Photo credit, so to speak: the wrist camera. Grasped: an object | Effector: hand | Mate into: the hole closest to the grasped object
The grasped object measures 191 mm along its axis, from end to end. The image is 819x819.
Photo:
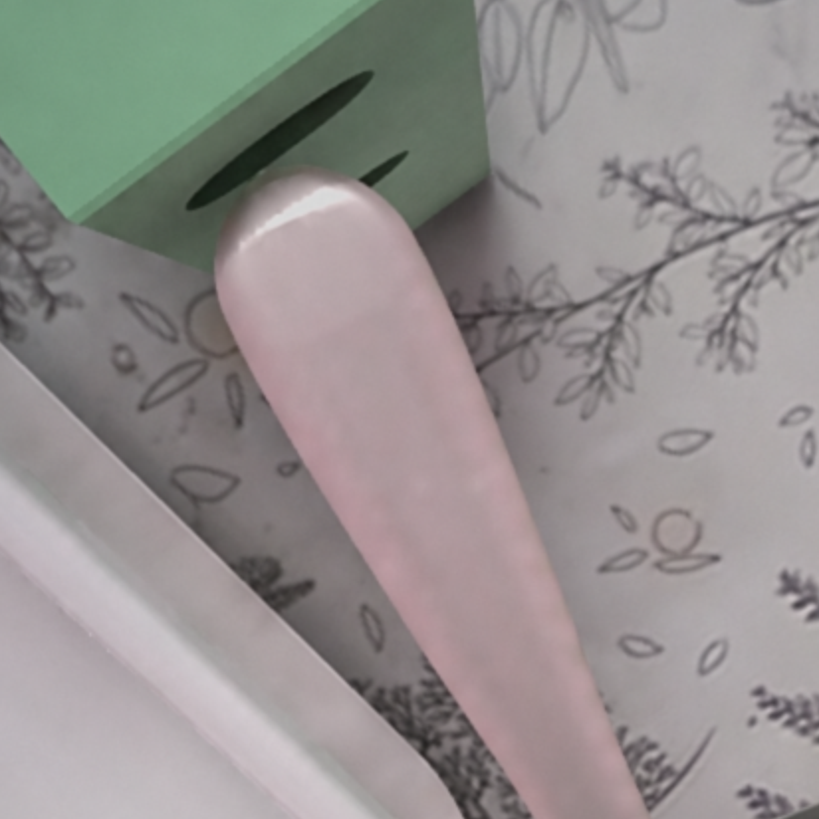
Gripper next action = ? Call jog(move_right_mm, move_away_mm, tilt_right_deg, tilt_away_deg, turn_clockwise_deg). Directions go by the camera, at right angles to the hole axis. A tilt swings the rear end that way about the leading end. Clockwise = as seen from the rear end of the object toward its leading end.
jog(2.2, 3.1, 11, 0, 0)
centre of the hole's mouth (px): (279, 141)
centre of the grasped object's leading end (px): (267, 172)
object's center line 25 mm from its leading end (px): (423, 477)
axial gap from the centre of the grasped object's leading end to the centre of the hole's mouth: 2.1 mm
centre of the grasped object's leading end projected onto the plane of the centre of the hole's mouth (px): (248, 147)
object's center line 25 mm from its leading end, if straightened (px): (472, 449)
